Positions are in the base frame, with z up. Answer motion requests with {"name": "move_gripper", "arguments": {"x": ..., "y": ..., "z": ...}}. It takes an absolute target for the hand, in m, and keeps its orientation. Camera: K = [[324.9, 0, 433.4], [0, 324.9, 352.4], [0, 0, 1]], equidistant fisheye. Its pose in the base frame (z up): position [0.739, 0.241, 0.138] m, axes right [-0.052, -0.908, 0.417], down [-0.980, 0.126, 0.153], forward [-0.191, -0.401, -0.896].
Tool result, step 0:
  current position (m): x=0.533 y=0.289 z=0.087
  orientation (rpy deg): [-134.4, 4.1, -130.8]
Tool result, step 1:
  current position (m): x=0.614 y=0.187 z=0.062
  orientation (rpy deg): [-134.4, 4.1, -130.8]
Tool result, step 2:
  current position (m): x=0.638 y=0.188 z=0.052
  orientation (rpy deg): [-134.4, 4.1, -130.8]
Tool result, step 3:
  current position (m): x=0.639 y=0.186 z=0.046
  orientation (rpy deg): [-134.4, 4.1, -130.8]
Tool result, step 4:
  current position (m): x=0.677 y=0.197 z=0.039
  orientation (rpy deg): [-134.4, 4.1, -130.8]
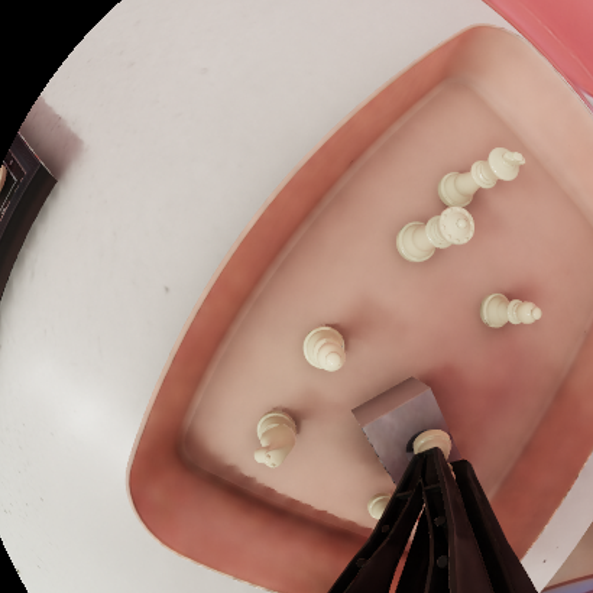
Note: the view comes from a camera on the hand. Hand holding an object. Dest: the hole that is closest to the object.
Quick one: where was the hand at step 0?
x=0.533 y=0.289 z=0.087
